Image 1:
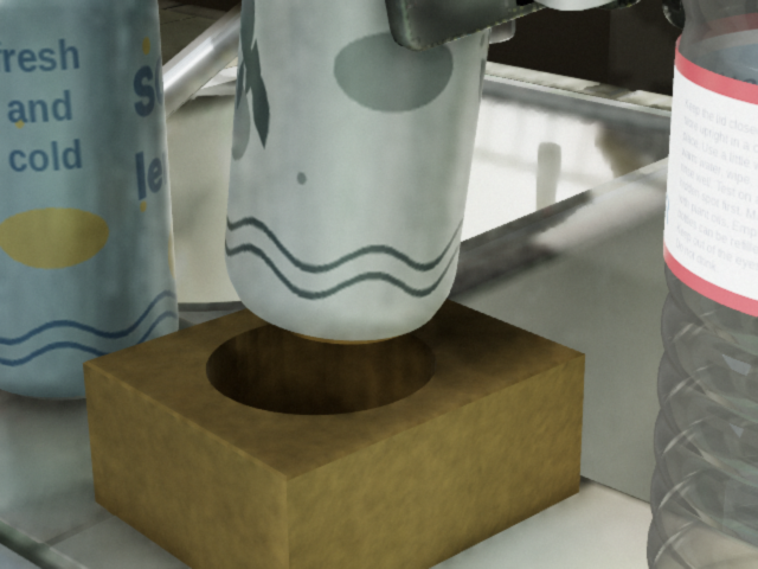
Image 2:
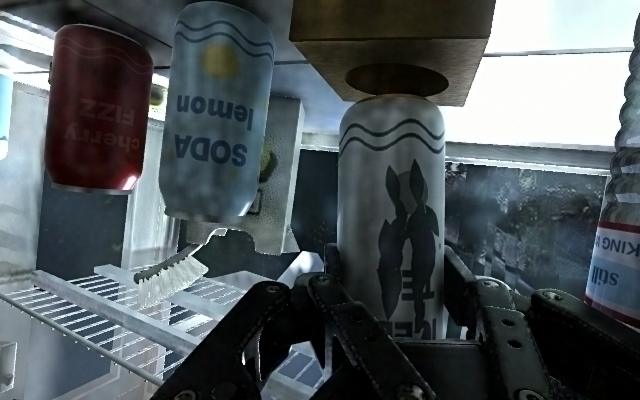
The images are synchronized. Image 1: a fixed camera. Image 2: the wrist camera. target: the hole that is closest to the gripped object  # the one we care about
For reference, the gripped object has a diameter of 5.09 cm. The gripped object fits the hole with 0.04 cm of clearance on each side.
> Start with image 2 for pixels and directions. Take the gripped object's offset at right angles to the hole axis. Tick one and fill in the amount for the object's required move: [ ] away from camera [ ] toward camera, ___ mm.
Away from camera, 4.3 mm
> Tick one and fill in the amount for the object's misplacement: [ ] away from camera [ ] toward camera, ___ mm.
Toward camera, 4.3 mm
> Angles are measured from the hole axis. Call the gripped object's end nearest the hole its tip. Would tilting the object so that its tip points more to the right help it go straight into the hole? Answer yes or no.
yes
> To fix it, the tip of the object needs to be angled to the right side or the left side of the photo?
It needs to be angled to the right side.
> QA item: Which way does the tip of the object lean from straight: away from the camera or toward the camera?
The tip leans 3.5° away from the camera.
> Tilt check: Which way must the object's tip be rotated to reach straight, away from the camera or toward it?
The tip must be rotated 3.5° toward the camera.
